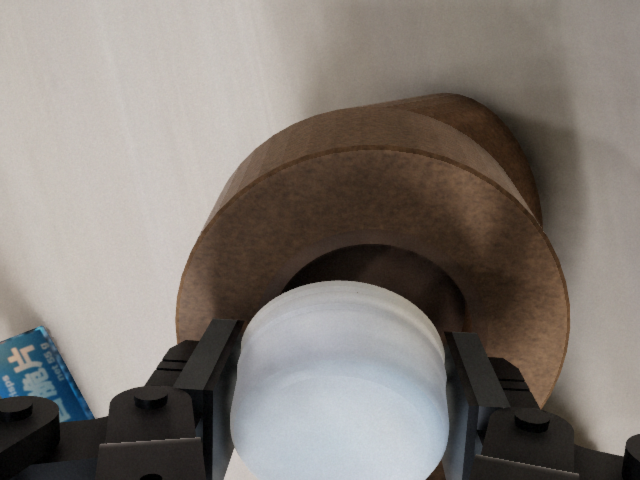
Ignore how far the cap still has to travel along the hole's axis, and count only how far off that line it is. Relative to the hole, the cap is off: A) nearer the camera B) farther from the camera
A
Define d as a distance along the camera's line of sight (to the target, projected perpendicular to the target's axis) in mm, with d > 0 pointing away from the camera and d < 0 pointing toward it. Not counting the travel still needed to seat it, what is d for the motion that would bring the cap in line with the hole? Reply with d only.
0.8
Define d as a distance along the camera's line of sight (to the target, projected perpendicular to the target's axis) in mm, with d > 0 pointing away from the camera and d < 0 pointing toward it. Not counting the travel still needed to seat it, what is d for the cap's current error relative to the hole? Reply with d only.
-0.8
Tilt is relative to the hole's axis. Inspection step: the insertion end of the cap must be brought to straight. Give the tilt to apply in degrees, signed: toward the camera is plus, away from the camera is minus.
-10°
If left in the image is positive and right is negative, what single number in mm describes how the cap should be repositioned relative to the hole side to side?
-6.1 mm
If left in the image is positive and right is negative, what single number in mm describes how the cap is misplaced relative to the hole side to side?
+6.1 mm
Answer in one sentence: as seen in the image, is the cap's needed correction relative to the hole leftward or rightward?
Its needed correction is rightward.
